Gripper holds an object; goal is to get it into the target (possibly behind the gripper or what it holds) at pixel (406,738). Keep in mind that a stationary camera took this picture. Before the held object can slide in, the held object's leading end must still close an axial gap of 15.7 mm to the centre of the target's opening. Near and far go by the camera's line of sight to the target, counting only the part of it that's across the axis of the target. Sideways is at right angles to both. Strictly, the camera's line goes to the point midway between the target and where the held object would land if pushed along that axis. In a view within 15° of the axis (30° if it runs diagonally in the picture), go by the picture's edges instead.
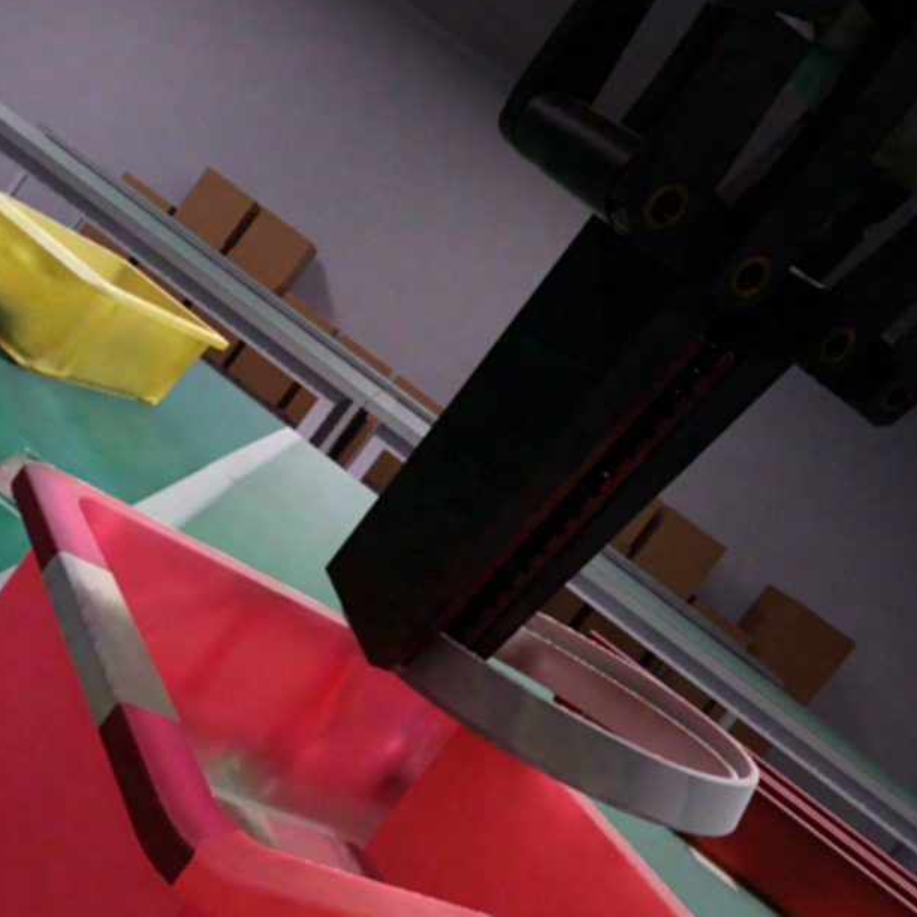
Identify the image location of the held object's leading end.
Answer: [516, 710]
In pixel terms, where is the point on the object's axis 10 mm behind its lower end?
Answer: [540, 662]
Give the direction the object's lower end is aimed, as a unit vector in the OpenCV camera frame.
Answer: [-0.44, 0.90, 0.00]
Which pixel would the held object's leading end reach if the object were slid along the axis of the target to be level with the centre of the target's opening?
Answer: [465, 775]
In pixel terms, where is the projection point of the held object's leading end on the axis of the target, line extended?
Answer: [457, 671]
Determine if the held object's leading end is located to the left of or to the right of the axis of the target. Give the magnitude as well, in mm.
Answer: Right, 12.1 mm
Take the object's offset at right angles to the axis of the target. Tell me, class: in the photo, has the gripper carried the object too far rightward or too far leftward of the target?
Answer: It has carried it too far rightward.
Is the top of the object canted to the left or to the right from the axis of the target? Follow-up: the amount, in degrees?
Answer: Left, 11°
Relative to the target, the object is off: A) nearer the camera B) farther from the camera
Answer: B
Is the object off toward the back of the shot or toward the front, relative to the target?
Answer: Toward the back
